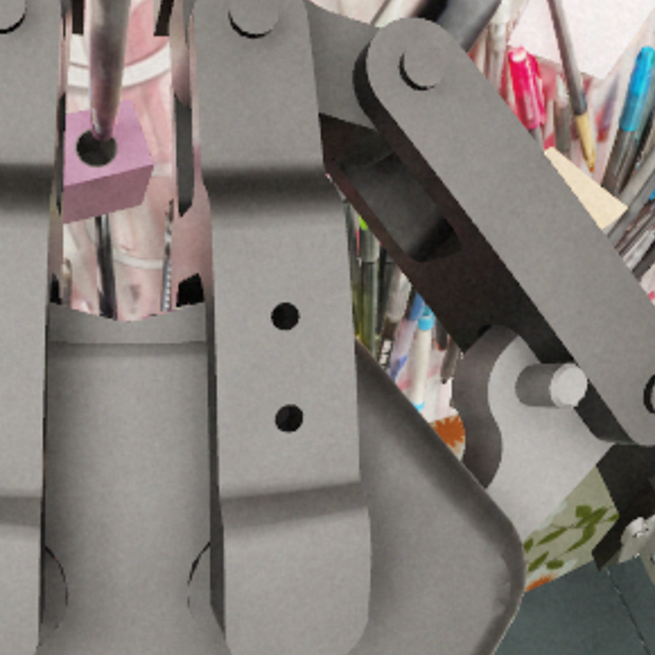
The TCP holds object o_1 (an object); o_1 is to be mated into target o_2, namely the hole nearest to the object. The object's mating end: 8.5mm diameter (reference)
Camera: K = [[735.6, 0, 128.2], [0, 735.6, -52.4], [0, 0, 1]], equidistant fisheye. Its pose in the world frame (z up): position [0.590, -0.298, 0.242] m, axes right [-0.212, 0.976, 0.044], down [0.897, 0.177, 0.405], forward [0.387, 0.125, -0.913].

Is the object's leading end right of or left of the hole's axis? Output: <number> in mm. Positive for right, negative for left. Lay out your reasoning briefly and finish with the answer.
Leading end at (102, 132), hole at (96, 147)
Gap along the axis ≈ 11.3 mm
Pushed straight in, it lands at (101, 145)
Its miss has a component of 4.5 px right
Scale that way ≈ 3.0 px/mm
Offset = 4.5 / 3.0 = 1.5 mm
=> 1.5

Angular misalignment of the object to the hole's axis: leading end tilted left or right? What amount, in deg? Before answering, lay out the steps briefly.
Leading end at (102, 132)
50 mm back along its center line: (106, 68)
If it were straight, that would be at (112, 56)
The difference has a component of 4.4 px left
At about 3.83 px/mm, that's 4.4 / 3.83 = 1.1 mm
Its back end leans asin(1.1 / 50) = 1° that way, so its leading end points right
=> 1 degree right

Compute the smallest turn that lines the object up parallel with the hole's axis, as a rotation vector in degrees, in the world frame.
[0, -4, -2]

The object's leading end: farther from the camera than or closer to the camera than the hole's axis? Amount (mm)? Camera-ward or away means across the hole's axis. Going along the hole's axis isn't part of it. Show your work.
Leading end at (102, 132), hole at (96, 147)
Gap along the axis ≈ 11.3 mm
Pushed straight in, it lands at (101, 145)
Its miss has a component of 2.6 px farther from the camera
Scale that way ≈ 2.73 px/mm
Offset = 2.6 / 2.73 = 1.0 mm
=> 1.0 mm farther

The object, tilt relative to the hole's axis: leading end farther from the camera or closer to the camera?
Farther

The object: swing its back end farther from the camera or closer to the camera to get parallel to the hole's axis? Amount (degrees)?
4 degrees farther
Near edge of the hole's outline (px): (94, 166)
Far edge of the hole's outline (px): (98, 129)
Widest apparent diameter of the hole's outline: 40 px
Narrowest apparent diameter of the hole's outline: 36 px
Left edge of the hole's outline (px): (76, 145)
